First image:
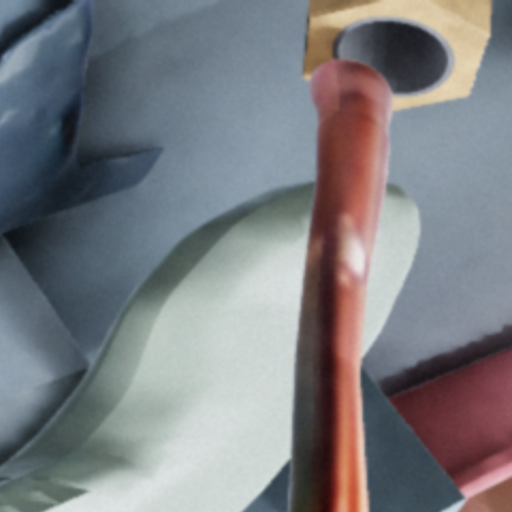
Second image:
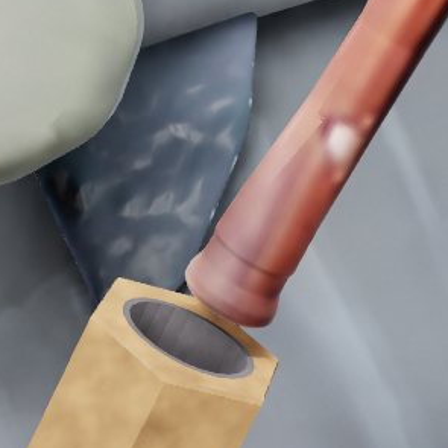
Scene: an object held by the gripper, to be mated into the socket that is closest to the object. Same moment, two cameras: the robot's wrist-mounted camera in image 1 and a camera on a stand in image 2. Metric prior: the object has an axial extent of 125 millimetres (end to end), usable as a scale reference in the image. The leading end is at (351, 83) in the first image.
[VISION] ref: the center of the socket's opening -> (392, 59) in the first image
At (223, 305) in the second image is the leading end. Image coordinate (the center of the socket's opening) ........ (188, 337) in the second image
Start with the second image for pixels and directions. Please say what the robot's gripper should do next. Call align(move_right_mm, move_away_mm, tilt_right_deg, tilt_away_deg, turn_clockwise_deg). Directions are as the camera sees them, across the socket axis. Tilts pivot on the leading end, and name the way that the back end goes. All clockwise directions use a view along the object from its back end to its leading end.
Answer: align(-1.9, -4.4, -4, 4, 0)
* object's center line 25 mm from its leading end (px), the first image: (343, 263)
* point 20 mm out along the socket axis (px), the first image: (382, 206)
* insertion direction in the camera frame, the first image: [0.08, -0.95, 0.29]
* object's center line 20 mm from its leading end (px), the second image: (306, 167)
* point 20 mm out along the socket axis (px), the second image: (263, 189)
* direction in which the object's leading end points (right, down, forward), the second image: [-0.46, 0.80, 0.39]
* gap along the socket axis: 3.6 mm
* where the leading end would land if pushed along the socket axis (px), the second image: (210, 330)
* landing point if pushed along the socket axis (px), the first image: (353, 57)
